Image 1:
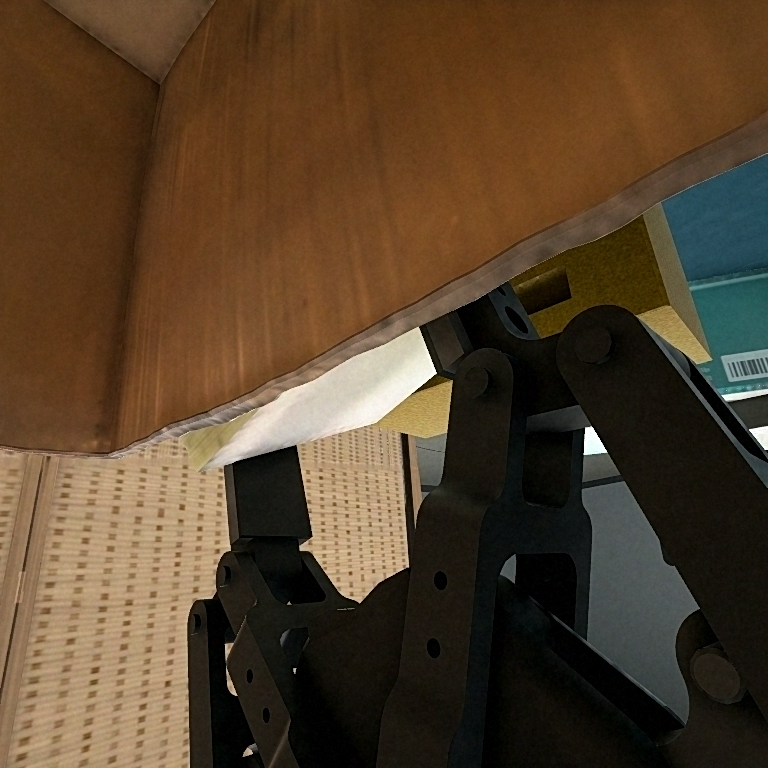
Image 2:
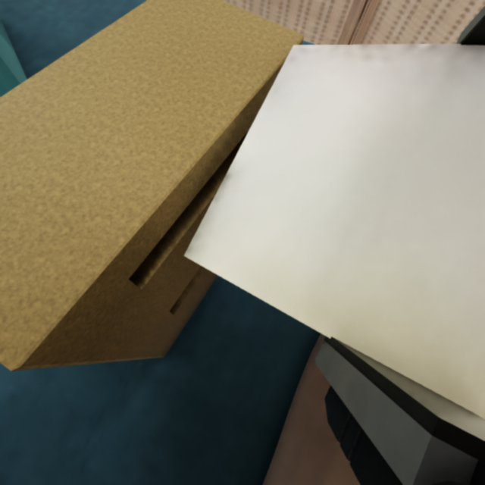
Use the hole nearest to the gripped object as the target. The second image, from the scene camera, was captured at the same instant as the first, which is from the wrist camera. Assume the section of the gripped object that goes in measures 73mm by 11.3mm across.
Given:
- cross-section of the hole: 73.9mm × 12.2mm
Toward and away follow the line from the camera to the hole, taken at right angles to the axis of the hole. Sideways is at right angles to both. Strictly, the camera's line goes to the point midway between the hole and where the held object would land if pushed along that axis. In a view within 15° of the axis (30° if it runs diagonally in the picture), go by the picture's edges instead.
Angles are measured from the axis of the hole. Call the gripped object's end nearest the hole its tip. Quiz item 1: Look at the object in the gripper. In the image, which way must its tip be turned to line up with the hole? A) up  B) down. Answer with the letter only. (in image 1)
B
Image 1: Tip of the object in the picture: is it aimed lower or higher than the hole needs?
higher
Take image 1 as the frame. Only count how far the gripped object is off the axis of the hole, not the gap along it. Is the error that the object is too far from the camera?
Yes
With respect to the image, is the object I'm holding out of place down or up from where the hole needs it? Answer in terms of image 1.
down
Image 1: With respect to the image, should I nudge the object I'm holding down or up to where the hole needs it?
up
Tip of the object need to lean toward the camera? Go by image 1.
Yes
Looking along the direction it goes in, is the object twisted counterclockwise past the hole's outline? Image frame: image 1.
Yes.
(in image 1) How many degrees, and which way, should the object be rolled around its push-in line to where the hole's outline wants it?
17.6° clockwise.
